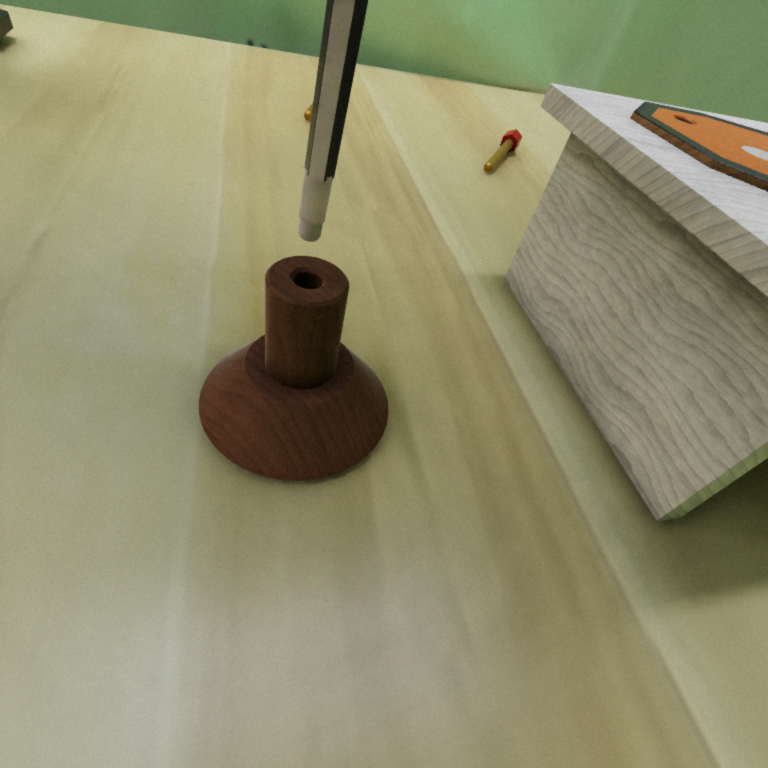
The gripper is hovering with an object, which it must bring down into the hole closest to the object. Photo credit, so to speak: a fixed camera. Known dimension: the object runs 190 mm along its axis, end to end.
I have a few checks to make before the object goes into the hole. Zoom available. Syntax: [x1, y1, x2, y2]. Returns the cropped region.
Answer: [180, 120, 420, 360]
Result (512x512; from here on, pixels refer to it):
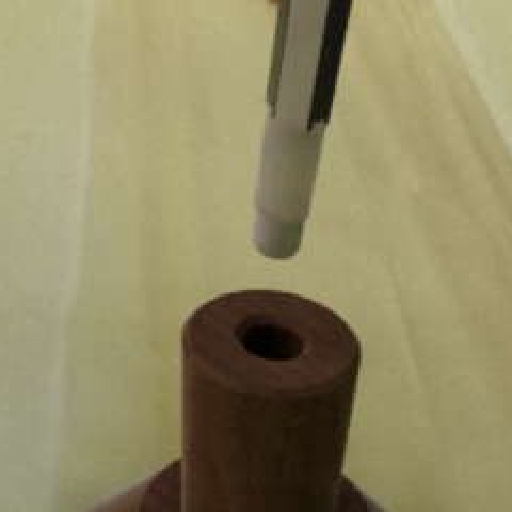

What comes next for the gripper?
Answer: Tilt the object's rear end 4° to the left and 7° away from the viewer, pivoting on its lower end. Shift the object 0.8 mm to the right and 2.7 mm toward the viewer. Then slide it straight in.

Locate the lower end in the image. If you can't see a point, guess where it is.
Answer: (275, 247)

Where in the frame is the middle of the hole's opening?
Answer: (273, 336)

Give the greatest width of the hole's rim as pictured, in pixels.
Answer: 71 px

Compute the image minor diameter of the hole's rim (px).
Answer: 41 px

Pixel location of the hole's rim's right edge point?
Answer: (309, 340)

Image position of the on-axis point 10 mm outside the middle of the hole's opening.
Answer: (278, 276)

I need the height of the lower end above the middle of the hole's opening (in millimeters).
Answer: 12.7 mm

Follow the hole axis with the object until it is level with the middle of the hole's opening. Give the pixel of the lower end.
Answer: (268, 325)
